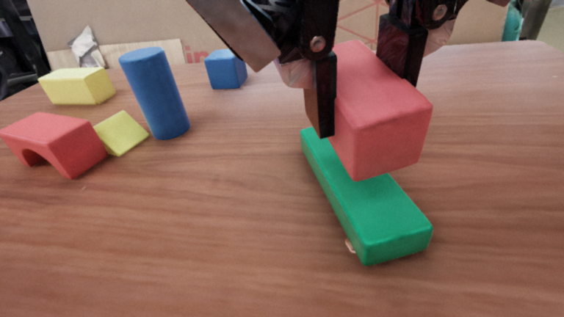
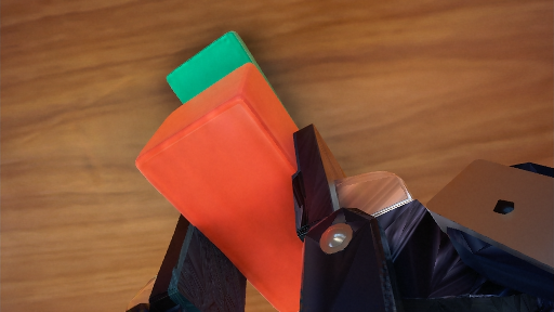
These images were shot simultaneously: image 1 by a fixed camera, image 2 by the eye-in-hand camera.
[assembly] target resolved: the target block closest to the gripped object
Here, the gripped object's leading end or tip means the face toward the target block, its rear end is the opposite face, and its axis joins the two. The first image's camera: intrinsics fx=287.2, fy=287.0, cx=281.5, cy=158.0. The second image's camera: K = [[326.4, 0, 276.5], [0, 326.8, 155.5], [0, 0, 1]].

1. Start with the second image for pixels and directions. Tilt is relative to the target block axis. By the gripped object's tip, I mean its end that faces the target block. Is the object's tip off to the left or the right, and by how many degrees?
The left, 3°

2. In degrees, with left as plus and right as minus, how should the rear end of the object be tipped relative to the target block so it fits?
+3°

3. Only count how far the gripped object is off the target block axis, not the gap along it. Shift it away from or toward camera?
Away

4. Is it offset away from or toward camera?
Toward

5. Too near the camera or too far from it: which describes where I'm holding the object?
Too near the camera.

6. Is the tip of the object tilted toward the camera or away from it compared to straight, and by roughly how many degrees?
Toward the camera, 9°

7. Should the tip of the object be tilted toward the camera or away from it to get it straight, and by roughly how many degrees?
Away from the camera, 9°
